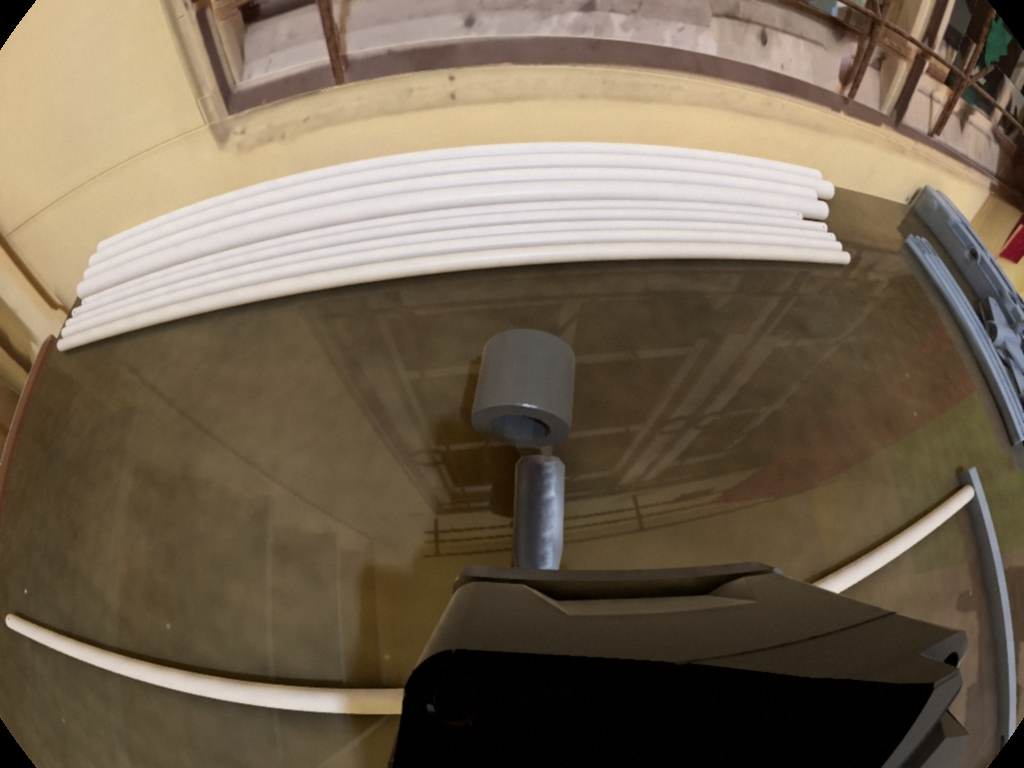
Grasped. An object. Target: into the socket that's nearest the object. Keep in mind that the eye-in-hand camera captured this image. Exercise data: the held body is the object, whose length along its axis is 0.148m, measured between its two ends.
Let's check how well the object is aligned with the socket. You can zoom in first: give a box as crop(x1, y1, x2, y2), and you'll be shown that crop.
crop(420, 330, 680, 590)
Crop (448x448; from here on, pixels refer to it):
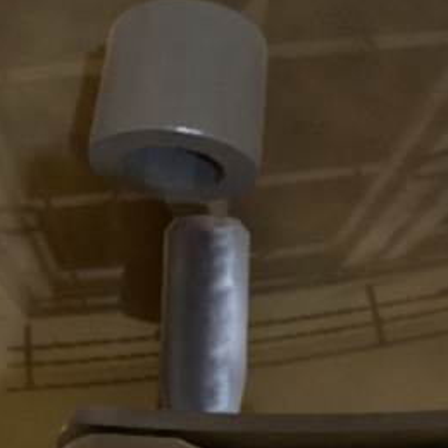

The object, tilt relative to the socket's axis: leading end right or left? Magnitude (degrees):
left, 5.3°

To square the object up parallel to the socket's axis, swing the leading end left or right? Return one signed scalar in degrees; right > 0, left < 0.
5.3

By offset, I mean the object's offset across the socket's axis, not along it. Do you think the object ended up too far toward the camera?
No

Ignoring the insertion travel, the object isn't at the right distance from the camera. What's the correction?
Bring it closer to the camera.

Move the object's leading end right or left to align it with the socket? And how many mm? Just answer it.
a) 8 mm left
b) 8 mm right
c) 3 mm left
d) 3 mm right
a

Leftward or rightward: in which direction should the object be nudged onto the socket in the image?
Leftward

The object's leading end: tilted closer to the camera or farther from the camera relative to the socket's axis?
closer

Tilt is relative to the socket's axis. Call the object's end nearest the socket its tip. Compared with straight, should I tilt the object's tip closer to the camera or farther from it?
Farther from the camera.

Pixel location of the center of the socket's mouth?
[172, 169]

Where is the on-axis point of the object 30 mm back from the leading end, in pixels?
[204, 369]

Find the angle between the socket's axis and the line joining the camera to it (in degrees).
66.0°

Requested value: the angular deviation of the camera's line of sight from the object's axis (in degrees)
82.6°

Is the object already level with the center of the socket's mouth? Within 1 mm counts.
no

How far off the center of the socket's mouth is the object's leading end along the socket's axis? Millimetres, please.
9 mm

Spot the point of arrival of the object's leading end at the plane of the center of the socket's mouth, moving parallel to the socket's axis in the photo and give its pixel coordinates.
[211, 180]
